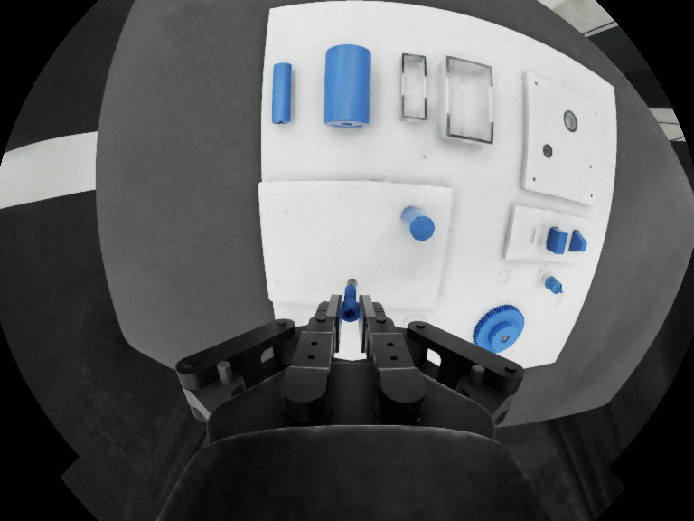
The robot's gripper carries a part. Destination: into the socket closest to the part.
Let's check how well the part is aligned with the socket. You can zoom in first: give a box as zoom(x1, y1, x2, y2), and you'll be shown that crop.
zoom(300, 240, 400, 340)
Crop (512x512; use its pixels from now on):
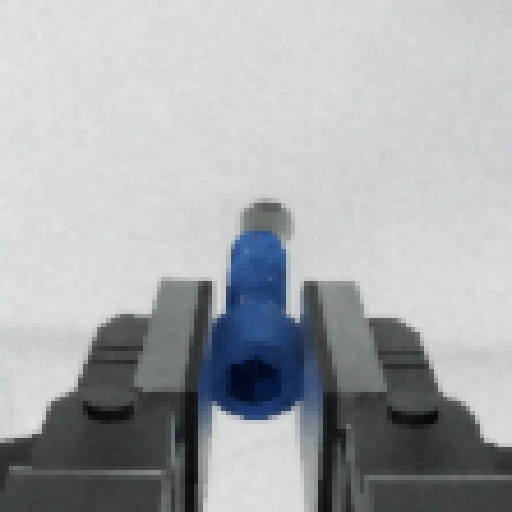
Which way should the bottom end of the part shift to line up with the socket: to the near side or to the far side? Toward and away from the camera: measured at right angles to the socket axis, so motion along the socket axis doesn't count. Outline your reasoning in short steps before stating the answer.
Leading end at [258, 253], socket at [266, 225]
Gap along the axis ≈ 26.4 mm
Pushed straight in, it lands at [265, 175]
Its miss has a component of 50.4 px to the near side
Scale that way ≈ 5.55 px/mm
Offset = 50.4 / 5.55 = 9.1 mm
=> Far side
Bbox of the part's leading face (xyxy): [229, 229, 287, 277]
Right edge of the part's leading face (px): [287, 255]
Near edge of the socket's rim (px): [268, 201]
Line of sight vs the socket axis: 27 deg
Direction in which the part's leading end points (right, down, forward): [0.03, -0.45, 0.89]
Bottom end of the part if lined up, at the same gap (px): [259, 309]
